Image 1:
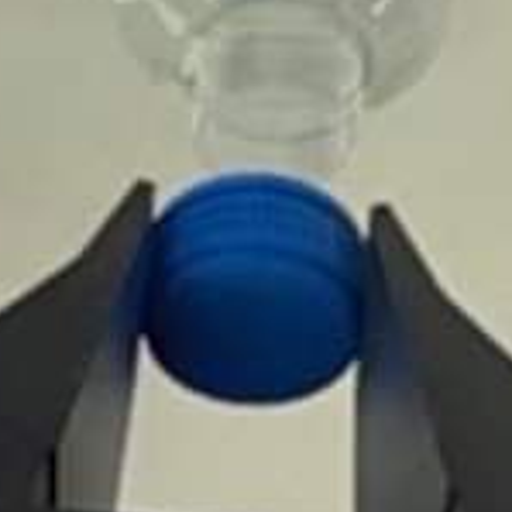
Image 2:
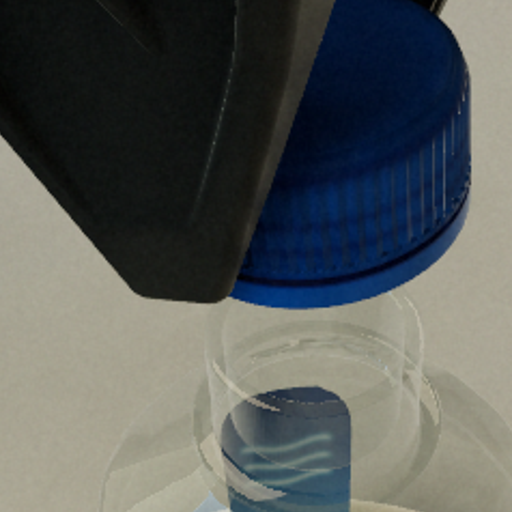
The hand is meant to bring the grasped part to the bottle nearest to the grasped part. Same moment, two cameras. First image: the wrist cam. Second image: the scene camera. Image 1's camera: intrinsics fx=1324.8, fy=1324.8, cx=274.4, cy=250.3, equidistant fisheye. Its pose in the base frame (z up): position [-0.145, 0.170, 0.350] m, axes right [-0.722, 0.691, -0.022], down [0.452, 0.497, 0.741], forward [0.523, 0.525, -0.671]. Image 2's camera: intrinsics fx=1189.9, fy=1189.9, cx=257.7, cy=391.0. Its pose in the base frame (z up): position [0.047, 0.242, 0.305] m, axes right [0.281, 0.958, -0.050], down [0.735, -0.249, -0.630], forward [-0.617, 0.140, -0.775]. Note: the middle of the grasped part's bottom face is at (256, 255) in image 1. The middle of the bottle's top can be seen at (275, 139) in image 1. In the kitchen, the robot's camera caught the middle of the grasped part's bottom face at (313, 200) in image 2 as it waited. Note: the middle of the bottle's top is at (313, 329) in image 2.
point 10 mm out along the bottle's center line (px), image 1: (274, 184)
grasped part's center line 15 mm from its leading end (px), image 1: (252, 331)
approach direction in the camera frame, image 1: [0.02, -0.74, 0.67]
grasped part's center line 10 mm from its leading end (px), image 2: (305, 121)
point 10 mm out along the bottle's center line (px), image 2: (312, 270)
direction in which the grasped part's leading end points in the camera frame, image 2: [0.12, 0.66, 0.75]
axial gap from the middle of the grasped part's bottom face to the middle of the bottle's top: 23.0 mm
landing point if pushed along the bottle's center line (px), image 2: (316, 347)
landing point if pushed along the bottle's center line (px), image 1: (260, 146)
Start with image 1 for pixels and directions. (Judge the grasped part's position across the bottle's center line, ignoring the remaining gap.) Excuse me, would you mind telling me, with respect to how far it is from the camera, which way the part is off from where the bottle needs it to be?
Too far from the camera
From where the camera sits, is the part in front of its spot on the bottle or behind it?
behind
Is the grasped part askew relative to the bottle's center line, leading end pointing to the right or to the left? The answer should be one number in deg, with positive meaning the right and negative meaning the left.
0
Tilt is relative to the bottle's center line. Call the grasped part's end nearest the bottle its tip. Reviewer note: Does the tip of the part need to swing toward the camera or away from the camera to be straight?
The tip needs to swing 4° toward the camera.
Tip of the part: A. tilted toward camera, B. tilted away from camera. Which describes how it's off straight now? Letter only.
B
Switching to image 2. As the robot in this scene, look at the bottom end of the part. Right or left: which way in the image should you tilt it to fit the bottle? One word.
left
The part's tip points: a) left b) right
b
